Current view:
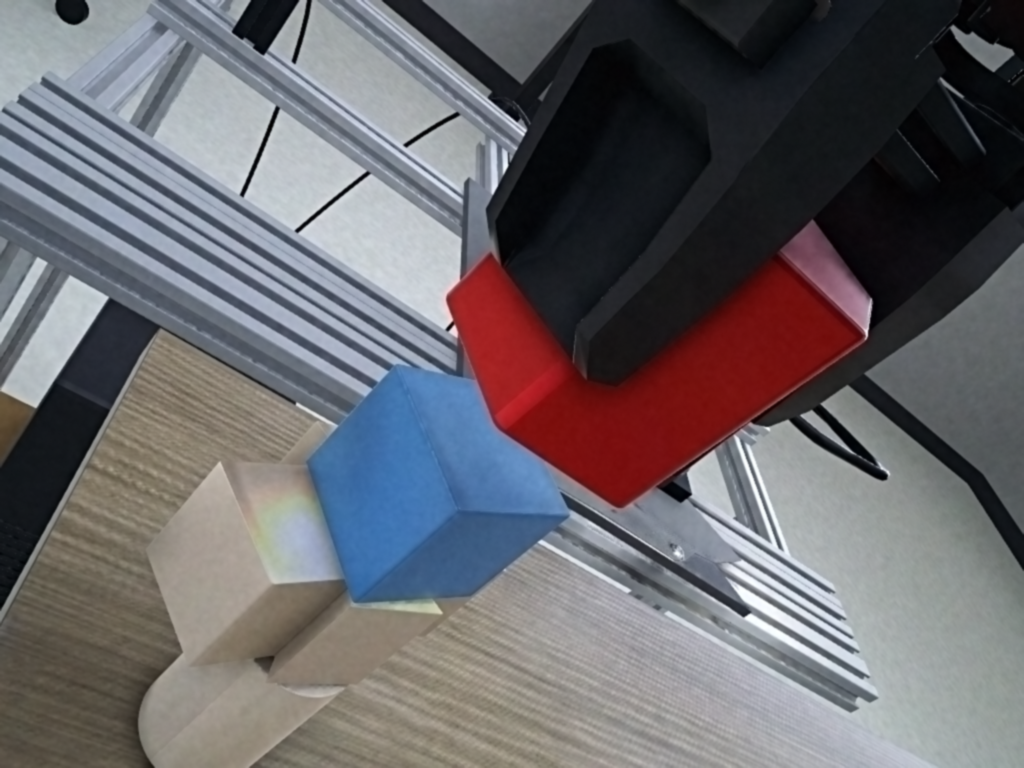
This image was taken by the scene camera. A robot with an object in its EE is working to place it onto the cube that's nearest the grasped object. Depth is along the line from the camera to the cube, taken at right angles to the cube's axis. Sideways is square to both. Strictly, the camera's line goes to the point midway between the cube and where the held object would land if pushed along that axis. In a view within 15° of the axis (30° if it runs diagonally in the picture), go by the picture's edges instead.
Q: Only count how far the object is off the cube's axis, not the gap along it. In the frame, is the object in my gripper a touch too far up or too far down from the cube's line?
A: down
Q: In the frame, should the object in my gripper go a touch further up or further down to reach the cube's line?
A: up
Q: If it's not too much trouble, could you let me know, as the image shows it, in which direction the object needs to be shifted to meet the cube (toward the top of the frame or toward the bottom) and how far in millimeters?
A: Toward the top of the frame, 1 mm
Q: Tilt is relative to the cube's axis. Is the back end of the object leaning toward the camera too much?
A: Yes
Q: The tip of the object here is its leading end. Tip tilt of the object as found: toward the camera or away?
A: As found, the tip is tilted 2° away from the camera.
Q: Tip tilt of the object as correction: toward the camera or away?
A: As correction, the tip should be tilted 2° toward the camera.
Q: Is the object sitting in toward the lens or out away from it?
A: in
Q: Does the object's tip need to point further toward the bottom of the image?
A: Yes
